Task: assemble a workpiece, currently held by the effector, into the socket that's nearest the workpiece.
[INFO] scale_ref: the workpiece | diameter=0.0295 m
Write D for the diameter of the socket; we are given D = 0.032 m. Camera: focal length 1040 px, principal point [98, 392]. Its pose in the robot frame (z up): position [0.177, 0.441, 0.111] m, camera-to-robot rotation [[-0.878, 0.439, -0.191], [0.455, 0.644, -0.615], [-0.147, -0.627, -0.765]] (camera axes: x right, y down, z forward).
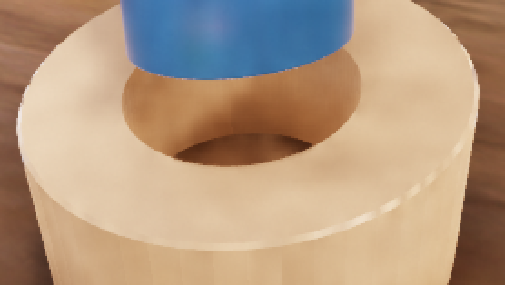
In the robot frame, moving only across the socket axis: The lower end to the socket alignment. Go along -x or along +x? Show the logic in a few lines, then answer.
Move right ≈ -0.2 mm, along [-0.86, 0.51, 0.00]
Move farther from the camera ≈ -1.7 mm, along [-0.51, -0.86, 0.00]
x: -0.2 × -0.86 + -1.7 × -0.51 = 1.0 mm
Final answer: +x
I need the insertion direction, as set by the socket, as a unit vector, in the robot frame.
[0.00, 0.00, -1.00]
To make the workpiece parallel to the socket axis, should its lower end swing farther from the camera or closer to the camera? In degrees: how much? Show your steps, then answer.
If it were straight, the workpiece would be seen about 57° from end-on
It's seen about 72° from end-on
Its top leans 72 - 57 = 15° farther from the camera, so its lower end points closer to the camera
Final answer: farther, 15°
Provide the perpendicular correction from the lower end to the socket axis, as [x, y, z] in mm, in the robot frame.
[1.0, 1.4, 0.0]
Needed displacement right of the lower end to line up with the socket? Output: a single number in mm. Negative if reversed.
-0.2
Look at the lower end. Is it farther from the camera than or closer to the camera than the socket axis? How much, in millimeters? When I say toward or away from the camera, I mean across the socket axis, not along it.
farther, 1.7 mm
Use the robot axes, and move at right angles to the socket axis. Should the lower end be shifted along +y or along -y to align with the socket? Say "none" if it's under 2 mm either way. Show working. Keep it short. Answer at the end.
Move right ≈ -0.2 mm, along [-0.86, 0.51, 0.00]
Move farther from the camera ≈ -1.7 mm, along [-0.51, -0.86, 0.00]
y: -0.2 × 0.51 + -1.7 × -0.86 = 1.4 mm
Final answer: none
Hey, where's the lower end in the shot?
[238, 40]
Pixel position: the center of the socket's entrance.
[239, 89]
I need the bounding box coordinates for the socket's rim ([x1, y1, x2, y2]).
[121, 22, 362, 166]
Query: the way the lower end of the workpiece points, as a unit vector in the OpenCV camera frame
[0.13, 0.81, 0.58]
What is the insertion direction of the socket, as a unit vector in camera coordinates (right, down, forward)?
[0.15, 0.63, 0.77]
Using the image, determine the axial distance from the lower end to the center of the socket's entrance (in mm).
6.4 mm
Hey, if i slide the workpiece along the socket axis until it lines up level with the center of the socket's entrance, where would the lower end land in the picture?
[240, 81]
